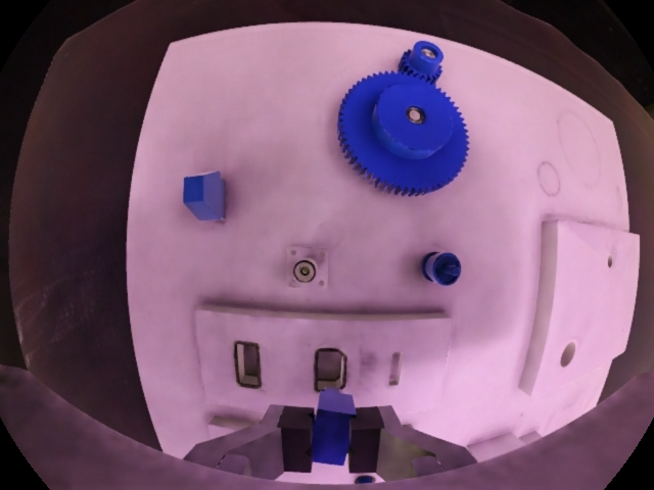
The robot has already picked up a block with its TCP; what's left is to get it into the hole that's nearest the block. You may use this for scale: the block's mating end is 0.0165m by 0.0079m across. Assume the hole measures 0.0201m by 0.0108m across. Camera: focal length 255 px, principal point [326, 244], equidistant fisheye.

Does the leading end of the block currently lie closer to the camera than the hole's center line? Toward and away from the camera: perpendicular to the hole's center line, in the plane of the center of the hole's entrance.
no
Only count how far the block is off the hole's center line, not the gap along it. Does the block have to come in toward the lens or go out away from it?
in
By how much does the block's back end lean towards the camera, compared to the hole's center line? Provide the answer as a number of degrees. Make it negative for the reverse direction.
10.4
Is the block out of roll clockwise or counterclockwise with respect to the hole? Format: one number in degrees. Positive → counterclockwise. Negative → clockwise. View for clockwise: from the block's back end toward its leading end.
-7.3
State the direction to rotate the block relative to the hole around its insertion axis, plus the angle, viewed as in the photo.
counterclockwise, 7.3°
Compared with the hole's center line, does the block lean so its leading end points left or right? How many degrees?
right, 1.2°
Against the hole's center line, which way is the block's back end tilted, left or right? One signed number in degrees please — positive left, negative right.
1.2
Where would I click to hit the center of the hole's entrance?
[330, 372]
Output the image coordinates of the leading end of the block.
[331, 405]
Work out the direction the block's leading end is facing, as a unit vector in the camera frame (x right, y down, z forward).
[0.02, 0.18, 0.98]
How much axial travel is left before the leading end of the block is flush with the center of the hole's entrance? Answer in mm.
13.2 mm
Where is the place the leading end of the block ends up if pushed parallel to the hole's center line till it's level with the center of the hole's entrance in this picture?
[330, 388]
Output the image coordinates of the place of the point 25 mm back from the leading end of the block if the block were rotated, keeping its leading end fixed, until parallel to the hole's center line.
[332, 447]
